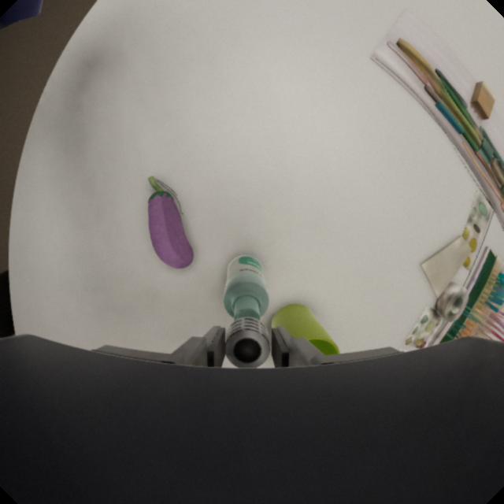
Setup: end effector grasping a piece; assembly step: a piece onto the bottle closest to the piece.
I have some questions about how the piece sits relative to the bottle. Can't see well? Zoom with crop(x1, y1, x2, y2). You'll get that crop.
crop(180, 270, 300, 390)
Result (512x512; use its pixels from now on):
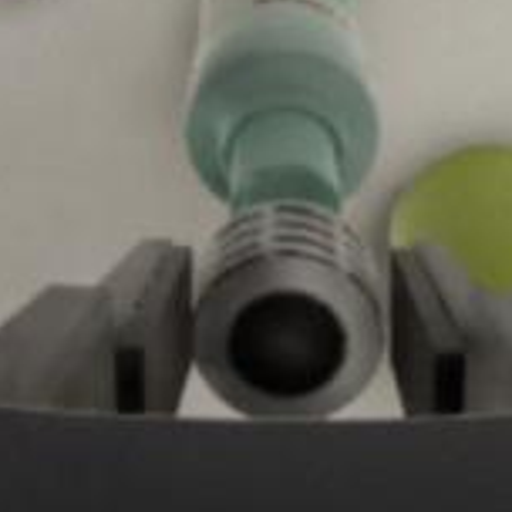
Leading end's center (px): [287, 284]
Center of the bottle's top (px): [285, 211]
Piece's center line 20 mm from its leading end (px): [287, 335]
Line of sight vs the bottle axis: 31 degrees
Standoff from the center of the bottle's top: 29.7 mm
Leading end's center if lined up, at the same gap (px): [289, 309]
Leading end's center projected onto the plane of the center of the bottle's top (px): [283, 189]
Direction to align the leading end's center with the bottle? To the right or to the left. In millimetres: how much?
Right, 0.3 mm
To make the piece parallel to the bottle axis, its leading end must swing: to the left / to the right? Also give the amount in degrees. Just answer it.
Left, 1 degree
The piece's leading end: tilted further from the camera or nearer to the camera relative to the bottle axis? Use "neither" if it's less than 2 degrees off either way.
Further
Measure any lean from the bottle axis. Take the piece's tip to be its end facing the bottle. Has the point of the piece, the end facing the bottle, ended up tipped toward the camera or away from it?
Away from it
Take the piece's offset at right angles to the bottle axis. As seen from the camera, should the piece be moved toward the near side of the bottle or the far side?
far
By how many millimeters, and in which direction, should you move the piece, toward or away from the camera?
4.8 mm away from the camera
